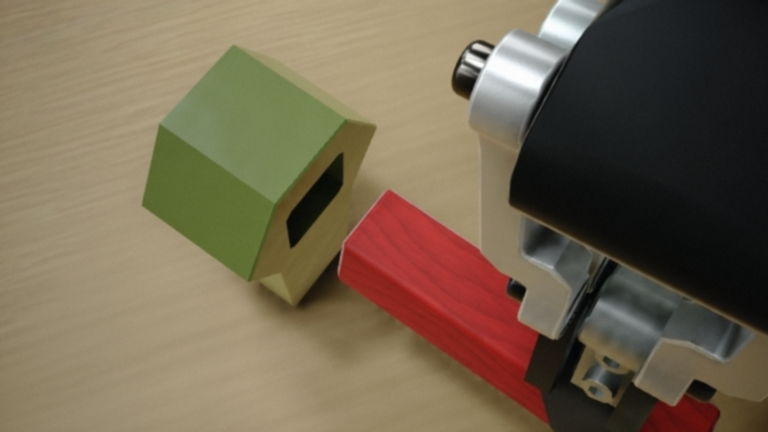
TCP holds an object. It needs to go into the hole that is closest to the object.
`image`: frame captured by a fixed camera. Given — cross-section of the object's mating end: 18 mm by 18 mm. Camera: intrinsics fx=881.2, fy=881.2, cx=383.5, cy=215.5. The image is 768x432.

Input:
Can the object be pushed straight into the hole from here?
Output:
Not yet. Turn the object 6 degrees counterclockwise, as seen from its back end. Then push it straight in.

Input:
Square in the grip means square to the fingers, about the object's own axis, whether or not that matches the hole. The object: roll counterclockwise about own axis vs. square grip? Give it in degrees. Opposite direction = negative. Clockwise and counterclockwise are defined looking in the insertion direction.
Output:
5

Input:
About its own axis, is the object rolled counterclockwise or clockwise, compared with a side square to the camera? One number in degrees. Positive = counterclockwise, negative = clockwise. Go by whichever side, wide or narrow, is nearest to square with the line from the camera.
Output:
-24

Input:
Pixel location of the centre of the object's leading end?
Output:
(360, 231)

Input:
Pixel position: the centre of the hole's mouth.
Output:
(316, 201)

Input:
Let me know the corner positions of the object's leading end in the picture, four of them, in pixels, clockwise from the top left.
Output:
(388, 183), (378, 220), (333, 277), (339, 244)

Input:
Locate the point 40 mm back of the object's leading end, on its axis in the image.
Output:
(514, 336)

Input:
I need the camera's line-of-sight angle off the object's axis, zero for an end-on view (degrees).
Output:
80 degrees

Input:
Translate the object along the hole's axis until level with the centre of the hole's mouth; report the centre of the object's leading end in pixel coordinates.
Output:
(316, 201)
